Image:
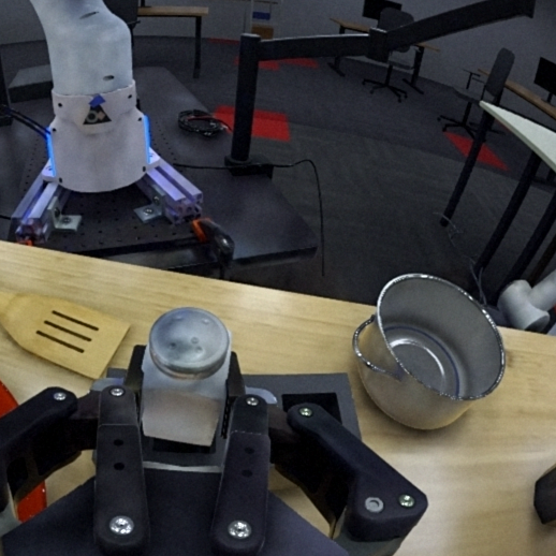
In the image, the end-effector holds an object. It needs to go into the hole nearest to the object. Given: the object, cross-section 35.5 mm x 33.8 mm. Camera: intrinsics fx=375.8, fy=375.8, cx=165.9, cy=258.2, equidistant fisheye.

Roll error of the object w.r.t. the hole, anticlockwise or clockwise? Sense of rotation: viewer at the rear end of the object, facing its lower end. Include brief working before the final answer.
Across its lower end, its midline runs from (151, 405) to (215, 415)
Matched to the hole, that would run from (150, 409) to (215, 412)
So it's rolled about 7° clockwise
Final answer: Clockwise
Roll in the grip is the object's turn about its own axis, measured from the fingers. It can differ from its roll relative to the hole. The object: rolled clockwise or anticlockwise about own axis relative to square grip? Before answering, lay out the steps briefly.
Across its lower end, its midline runs from (151, 405) to (215, 415)
Square in the fingers, that would run from (150, 408) to (215, 412)
So it's rolled about 7° clockwise
Final answer: Clockwise
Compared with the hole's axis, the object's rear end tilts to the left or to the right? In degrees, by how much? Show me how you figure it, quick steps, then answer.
Lower end at (182, 411)
50 mm back along its center line: (187, 359)
If it were straight, that would be at (187, 359)
The difference has a component of 0.5 px to the right
At about 2.43 px/mm, that's 0.5 / 2.43 = 0.2 mm
Its rear end leans asin(0.2 / 50) = 0° that way
Final answer: 0°
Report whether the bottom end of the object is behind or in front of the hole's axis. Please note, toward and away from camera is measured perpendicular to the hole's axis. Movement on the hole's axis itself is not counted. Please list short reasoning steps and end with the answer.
Lower end at (182, 411), hole at (183, 421)
Gap along the axis ≈ 8.2 mm
Pushed straight in, it lands at (182, 417)
Its miss has a component of 4.1 px away from the viewer
Scale that way ≈ 1.66 px/mm
Offset = 4.1 / 1.66 = 2.5 mm
Final answer: Behind
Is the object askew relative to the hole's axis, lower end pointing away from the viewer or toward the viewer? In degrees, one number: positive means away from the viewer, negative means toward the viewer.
0
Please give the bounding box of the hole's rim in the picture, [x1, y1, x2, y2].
[148, 391, 215, 453]
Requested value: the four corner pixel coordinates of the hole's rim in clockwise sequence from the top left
(154, 391), (215, 393), (215, 453), (148, 450)
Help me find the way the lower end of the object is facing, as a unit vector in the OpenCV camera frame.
[0.00, 0.75, 0.66]
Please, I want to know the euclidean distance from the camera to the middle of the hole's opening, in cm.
20.7 cm
